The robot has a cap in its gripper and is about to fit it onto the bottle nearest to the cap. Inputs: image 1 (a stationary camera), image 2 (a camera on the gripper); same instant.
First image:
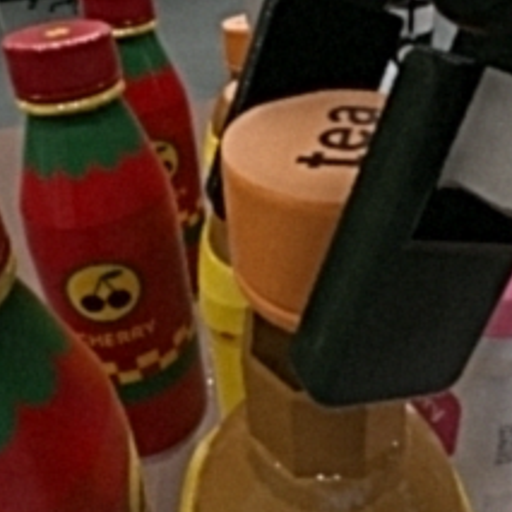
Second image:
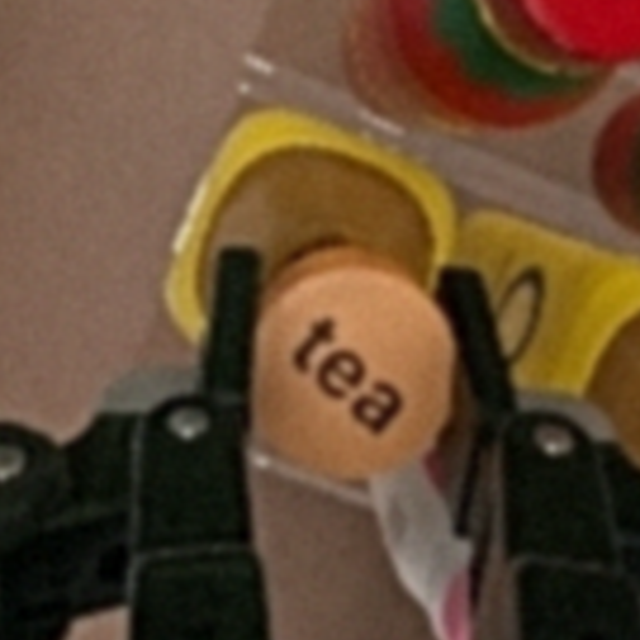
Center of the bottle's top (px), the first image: (322, 330)
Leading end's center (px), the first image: (339, 261)
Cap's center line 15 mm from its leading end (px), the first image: (338, 173)
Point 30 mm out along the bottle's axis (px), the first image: (318, 153)
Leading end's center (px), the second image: (343, 341)
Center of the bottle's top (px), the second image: (330, 304)
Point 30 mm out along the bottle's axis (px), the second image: (344, 345)
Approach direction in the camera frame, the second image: [-0.10, -0.05, 0.99]
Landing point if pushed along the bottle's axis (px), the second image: (338, 327)
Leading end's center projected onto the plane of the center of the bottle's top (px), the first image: (339, 314)
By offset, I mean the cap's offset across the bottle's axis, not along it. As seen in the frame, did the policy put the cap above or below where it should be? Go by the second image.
Below
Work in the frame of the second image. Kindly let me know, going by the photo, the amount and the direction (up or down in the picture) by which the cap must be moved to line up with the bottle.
Up, 4.1 mm
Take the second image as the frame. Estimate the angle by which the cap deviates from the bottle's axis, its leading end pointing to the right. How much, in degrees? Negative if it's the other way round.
+1
